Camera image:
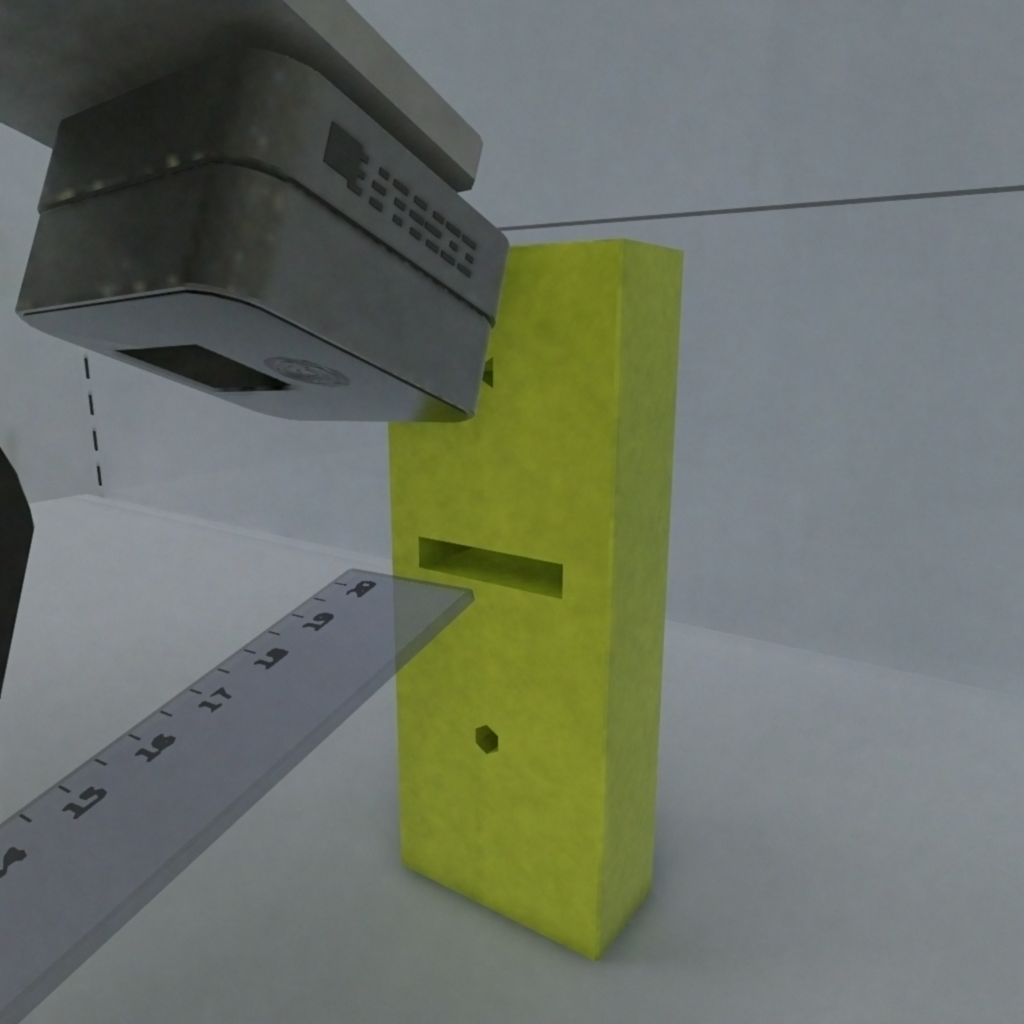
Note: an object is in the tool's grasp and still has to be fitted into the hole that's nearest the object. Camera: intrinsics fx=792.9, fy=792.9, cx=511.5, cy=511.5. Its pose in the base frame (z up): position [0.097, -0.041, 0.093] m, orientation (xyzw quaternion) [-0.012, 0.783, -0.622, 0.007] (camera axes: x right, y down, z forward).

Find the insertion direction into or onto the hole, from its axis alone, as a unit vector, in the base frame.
[-0.54, -0.84, 0.00]
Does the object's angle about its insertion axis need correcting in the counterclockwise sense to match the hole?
No.
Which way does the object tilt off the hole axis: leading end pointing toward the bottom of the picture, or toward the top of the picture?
up
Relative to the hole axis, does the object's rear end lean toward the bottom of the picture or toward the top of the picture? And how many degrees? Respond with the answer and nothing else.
15° down
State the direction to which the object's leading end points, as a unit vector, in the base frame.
[-0.51, -0.81, 0.28]
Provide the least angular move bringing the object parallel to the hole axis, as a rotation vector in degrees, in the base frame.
[14, -9, 0]
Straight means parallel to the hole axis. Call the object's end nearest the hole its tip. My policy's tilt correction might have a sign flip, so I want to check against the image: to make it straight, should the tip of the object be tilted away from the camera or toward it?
The tip should be tilted away from the camera.
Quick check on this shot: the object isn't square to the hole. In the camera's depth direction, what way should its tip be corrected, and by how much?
Away from the camera, 7°
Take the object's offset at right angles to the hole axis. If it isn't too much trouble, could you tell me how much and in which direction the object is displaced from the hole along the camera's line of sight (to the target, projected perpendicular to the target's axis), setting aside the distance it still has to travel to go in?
3.7 mm away from the camera
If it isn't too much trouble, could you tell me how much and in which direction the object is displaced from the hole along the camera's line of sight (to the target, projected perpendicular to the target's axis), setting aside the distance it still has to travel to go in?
3.7 mm away from the camera
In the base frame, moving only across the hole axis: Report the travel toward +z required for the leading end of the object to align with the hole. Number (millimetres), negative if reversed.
-0.3
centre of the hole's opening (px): [486, 566]
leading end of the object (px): [410, 582]
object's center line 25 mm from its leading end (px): [301, 670]
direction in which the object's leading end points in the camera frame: [0.54, -0.45, 0.72]
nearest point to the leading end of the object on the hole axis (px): [430, 588]
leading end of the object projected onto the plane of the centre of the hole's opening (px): [467, 560]
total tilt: 16°
